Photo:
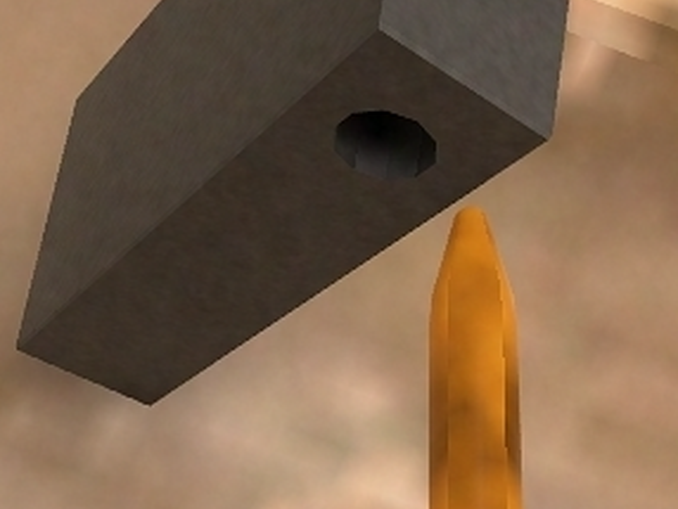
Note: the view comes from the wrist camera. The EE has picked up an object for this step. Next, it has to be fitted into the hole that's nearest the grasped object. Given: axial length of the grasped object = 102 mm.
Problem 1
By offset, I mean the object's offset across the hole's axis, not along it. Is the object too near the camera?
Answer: Yes
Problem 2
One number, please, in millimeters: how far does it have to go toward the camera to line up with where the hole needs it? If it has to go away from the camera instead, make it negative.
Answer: -2.8 mm
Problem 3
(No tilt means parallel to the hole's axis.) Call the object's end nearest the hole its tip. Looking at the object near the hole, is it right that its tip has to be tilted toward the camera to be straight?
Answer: Yes
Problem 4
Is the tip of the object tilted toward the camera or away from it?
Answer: away
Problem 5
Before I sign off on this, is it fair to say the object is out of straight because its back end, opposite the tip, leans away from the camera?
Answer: No
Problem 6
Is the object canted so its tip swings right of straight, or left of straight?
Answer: Left
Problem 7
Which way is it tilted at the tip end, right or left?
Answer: left
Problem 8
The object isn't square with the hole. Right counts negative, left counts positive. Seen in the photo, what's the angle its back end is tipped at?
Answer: -7°
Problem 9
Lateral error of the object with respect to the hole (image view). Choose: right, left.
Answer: Right
